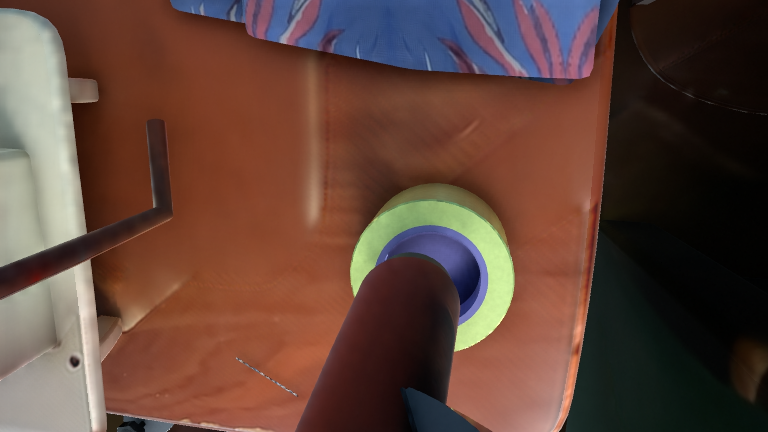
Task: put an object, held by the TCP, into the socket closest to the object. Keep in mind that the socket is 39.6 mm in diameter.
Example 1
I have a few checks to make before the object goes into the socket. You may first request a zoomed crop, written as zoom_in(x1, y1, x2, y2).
zoom_in(290, 132, 590, 432)
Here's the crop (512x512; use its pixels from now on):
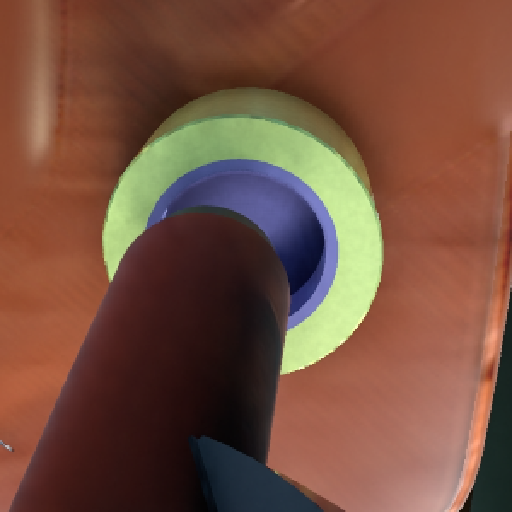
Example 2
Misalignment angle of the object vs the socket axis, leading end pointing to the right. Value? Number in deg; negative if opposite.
0
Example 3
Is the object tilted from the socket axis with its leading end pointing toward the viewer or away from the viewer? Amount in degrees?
Away, 1 deg
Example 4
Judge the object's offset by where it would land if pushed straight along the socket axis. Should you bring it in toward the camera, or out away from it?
In toward the camera
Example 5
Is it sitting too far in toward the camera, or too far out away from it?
Too far out away from it
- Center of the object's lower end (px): (208, 274)
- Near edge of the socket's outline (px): (259, 172)
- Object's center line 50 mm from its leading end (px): (172, 385)
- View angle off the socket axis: 21 deg
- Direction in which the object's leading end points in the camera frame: [0.17, -0.21, 0.96]
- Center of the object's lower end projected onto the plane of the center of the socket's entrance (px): (213, 255)
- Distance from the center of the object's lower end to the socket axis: 6 mm
